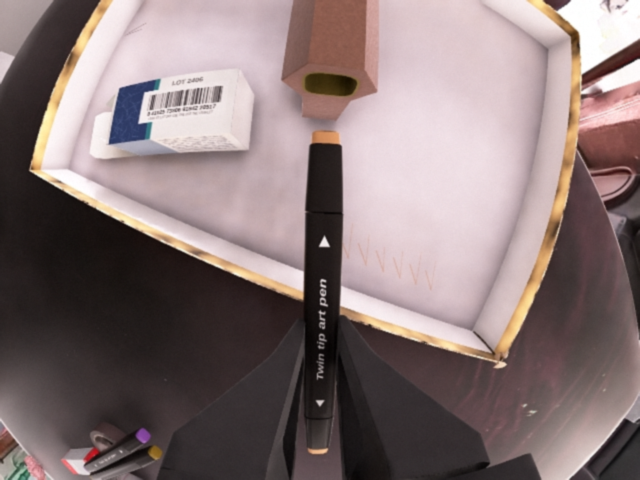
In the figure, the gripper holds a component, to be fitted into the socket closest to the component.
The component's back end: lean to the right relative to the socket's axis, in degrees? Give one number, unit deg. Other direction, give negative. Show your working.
Leading end at [325, 133]
50 mm back along its center line: [322, 264]
If it were straight, that would be at [314, 264]
The difference has a component of 7.5 px to the right
At about 2.62 px/mm, that's 7.5 / 2.62 = 2.9 mm
Its back end leans asin(2.9 / 50) = 3° that way, so its leading end points to the left
So: 3

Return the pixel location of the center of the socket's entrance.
[330, 85]

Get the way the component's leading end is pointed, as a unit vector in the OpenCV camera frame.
[0.02, -0.99, -0.13]

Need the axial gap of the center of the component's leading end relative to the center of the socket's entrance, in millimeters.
20.4

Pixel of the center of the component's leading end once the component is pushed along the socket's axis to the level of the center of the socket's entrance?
[329, 85]

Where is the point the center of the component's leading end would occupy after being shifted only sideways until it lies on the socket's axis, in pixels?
[326, 133]
